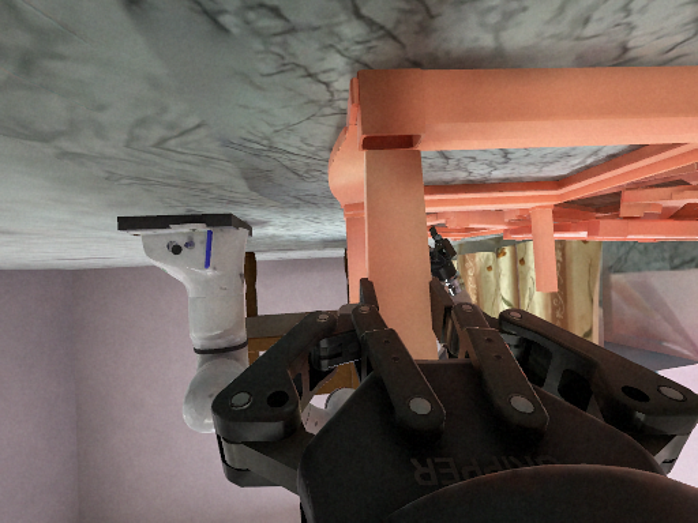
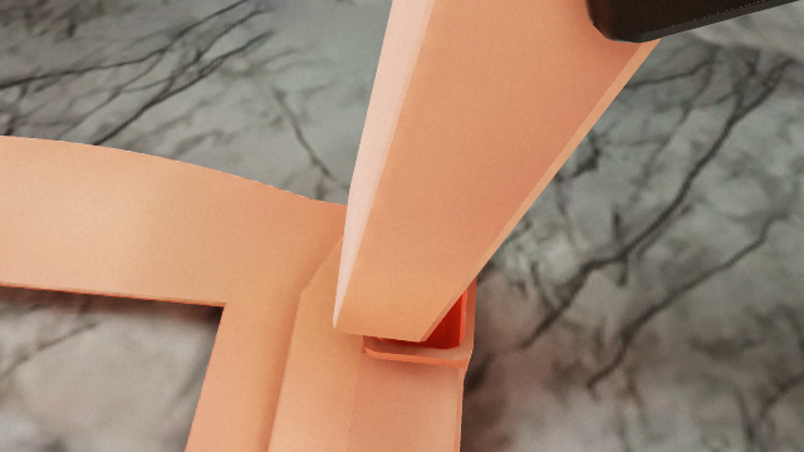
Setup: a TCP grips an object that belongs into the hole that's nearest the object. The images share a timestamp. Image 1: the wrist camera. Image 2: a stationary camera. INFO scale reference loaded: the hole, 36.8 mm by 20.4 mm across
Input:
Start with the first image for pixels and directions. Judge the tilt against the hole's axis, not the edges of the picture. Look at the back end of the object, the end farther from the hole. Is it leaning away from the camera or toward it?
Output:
Toward it
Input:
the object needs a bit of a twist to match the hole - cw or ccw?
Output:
cw
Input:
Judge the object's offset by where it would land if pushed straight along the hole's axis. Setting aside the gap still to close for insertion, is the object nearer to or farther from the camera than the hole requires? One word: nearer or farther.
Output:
farther
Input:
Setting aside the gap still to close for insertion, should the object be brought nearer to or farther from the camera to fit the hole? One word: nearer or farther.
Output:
nearer
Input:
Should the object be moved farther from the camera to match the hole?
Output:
No
